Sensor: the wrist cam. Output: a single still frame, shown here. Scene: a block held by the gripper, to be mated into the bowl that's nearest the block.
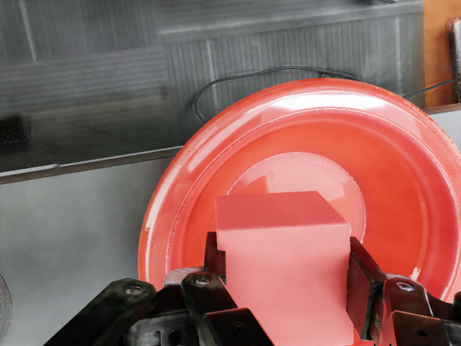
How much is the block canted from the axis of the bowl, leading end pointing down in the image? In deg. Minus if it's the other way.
4.3

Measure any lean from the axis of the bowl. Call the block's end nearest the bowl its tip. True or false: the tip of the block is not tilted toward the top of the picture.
True

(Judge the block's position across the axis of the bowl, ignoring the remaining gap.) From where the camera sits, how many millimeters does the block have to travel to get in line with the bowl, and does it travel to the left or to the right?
28.2 mm, to the right

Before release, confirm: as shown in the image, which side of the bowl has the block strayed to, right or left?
Left

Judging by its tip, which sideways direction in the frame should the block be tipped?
Left

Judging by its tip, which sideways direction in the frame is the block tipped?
Right

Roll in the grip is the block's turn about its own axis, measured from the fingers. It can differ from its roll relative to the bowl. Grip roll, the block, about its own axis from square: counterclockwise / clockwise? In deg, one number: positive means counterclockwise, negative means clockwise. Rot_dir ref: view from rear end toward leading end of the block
5.3

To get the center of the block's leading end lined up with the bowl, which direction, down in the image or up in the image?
down
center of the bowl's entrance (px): (320, 262)
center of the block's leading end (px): (269, 241)
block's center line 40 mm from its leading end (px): (283, 275)
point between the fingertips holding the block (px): (278, 255)
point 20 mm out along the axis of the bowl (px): (335, 281)
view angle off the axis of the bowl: 31.9°
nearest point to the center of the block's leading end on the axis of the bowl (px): (325, 269)
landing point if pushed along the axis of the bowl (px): (265, 235)
